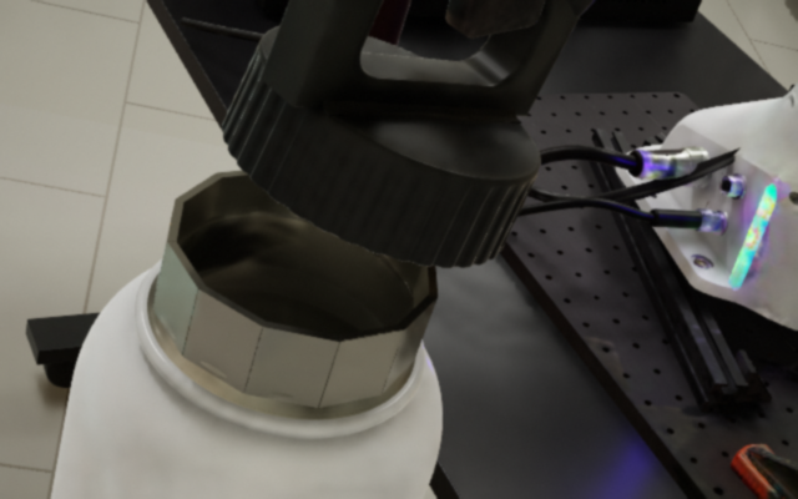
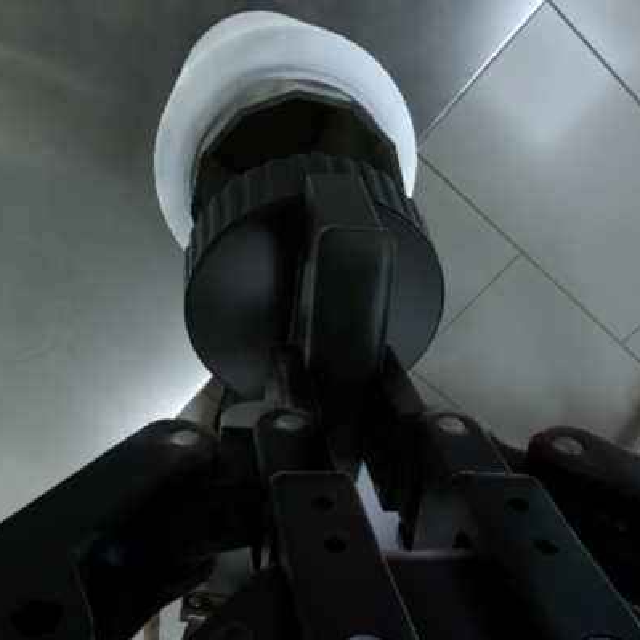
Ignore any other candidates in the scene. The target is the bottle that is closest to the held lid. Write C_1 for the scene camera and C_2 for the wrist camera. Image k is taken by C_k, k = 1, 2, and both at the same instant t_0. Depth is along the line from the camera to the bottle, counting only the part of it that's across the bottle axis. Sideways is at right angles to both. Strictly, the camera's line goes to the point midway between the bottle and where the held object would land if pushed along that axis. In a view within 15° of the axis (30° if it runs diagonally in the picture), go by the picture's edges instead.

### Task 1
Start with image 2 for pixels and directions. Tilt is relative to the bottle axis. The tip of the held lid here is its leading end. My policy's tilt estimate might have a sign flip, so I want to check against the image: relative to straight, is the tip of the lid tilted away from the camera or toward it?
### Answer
The tip is tilted toward the camera.

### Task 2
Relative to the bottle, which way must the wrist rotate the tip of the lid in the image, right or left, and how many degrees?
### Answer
Left, 4 degrees

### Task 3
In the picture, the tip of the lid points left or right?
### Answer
right

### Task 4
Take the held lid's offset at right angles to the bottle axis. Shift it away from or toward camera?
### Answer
Toward

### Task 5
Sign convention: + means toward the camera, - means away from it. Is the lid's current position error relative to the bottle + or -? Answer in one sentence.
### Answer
The error is -.
